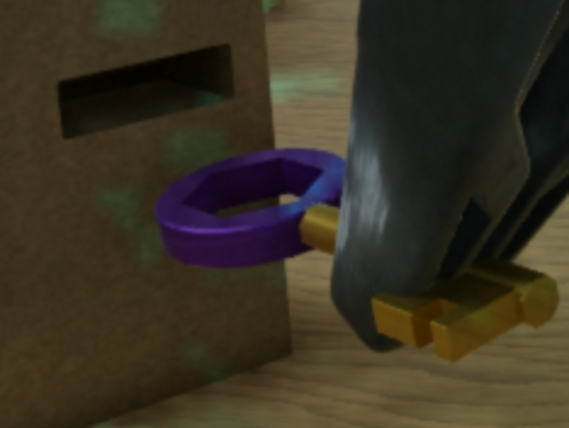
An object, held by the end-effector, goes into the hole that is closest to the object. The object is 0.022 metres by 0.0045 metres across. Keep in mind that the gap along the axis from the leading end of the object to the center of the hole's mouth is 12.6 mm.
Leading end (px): [201, 186]
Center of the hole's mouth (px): [149, 90]
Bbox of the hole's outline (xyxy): [56, 42, 235, 140]
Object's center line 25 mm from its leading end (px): [337, 233]
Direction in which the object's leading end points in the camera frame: [-0.53, -0.09, 0.85]
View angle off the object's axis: 35°
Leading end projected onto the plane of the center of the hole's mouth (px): [145, 165]
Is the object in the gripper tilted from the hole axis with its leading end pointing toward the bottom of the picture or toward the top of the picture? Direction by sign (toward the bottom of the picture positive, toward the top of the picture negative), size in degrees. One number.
1
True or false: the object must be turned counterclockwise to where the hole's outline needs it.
False
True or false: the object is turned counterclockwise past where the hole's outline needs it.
True
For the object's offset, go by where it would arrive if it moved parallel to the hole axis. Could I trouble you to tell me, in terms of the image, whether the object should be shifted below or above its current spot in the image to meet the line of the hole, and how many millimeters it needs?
Above, 8.8 mm
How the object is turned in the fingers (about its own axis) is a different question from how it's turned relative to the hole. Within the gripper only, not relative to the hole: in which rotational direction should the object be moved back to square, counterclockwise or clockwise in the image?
Clockwise
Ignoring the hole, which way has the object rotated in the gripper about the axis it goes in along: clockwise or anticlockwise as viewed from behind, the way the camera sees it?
anticlockwise
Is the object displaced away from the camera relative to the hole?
Yes
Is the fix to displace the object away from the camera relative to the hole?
No
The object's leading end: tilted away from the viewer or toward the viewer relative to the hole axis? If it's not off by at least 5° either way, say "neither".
neither
